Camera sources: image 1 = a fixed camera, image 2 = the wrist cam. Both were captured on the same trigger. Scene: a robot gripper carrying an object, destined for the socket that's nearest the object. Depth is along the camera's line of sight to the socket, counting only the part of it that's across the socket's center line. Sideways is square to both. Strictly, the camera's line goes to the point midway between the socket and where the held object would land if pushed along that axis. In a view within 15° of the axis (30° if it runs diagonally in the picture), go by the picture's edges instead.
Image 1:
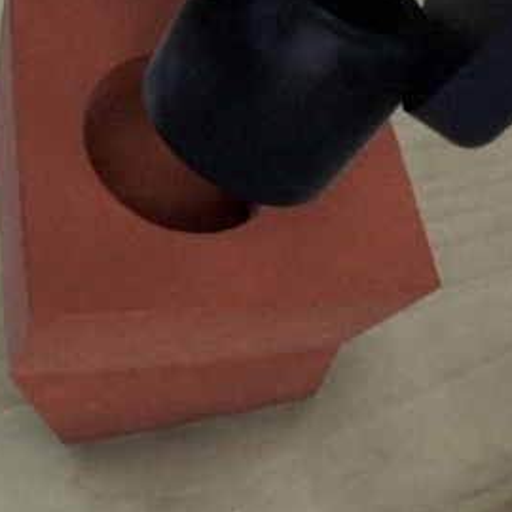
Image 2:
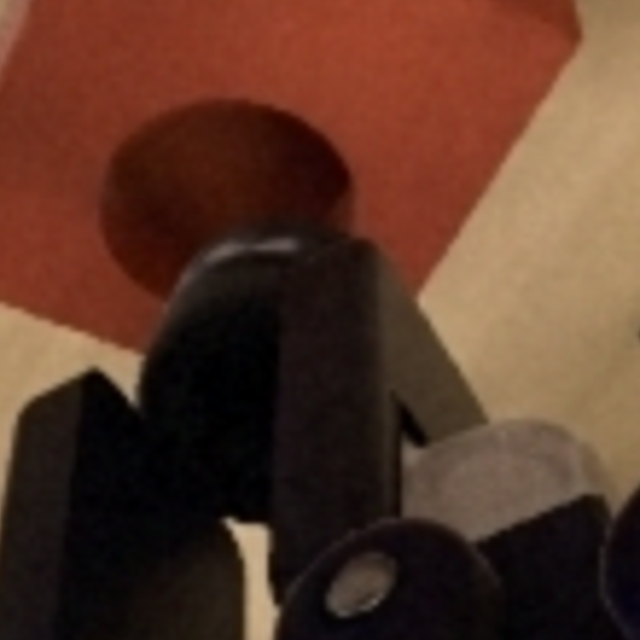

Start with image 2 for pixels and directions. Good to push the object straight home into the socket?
Not yet. Tilt the object's rear end 6.4° right and 14.2° away from the camera, pivoting on its leading end. Shift the object 5.6 mm left and 2.1 mm toward the camera. Then push it straight in.
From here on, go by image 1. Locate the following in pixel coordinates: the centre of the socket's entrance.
(187, 137)
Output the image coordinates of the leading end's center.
(243, 119)
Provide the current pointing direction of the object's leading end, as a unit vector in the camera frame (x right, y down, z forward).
[-0.40, 0.65, 0.65]
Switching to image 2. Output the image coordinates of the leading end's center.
(287, 329)
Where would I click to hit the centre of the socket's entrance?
(228, 211)
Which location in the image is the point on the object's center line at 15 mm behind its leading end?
(265, 408)
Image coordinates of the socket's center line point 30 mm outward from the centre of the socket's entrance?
(212, 437)
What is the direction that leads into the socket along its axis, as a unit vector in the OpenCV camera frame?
[0.00, -0.55, 0.83]
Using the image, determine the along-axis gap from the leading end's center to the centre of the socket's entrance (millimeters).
13.8 mm
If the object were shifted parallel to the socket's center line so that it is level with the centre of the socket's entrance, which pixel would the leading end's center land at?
(289, 233)
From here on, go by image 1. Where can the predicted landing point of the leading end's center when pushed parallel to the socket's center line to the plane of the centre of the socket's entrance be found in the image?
(198, 185)
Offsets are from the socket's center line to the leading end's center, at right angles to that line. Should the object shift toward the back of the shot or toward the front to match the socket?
Toward the back
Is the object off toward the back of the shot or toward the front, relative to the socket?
Toward the front
